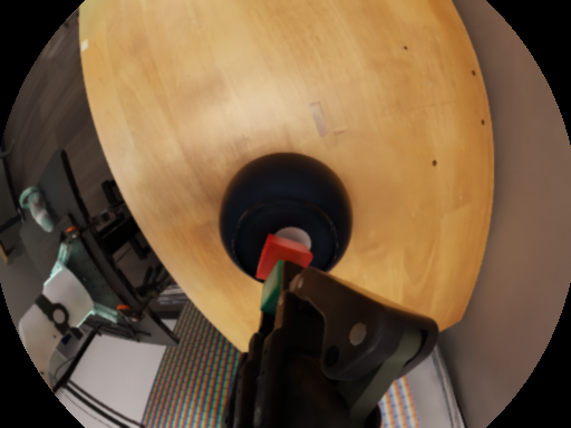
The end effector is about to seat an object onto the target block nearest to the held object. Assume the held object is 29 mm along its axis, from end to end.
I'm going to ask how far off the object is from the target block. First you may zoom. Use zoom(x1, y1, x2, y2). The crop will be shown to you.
zoom(230, 210, 350, 330)
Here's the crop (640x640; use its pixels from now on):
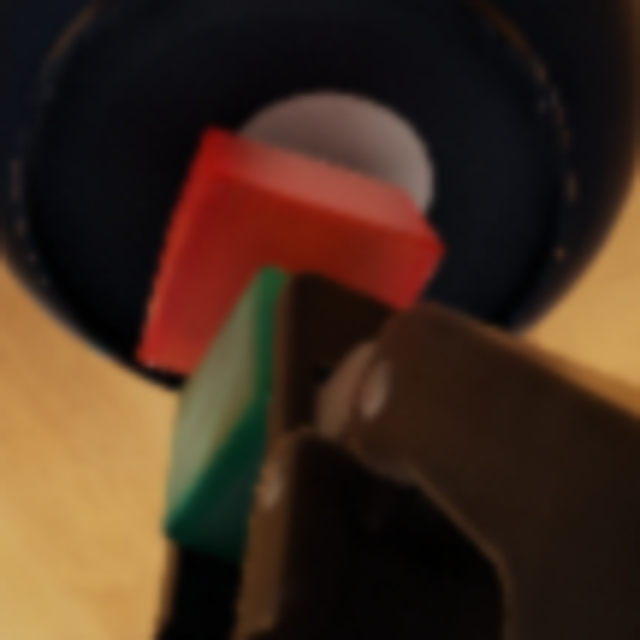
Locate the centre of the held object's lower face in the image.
(300, 367)
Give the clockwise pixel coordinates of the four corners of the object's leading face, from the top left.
(263, 257), (432, 332), (333, 461), (173, 397)
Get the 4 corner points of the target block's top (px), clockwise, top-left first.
(207, 177), (446, 251), (349, 424), (135, 363)
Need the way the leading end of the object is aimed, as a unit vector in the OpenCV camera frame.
[-0.02, -0.34, 0.94]
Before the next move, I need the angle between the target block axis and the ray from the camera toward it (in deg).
40°
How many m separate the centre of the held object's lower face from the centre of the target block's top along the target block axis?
0.016 m
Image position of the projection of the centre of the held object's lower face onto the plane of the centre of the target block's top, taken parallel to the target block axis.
(302, 300)
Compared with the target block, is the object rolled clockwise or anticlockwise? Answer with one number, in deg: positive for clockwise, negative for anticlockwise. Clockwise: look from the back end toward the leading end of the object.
9
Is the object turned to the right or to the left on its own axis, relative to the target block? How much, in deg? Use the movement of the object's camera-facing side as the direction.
right, 9°
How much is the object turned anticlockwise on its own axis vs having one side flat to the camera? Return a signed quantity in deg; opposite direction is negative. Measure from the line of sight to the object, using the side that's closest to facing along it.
-31
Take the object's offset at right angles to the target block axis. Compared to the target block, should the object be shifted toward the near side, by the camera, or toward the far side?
Toward the far side, 3 mm.
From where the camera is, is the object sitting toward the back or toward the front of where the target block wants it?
front
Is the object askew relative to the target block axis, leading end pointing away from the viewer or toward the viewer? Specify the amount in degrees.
away, 4°
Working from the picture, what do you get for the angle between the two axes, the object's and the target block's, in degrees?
5°
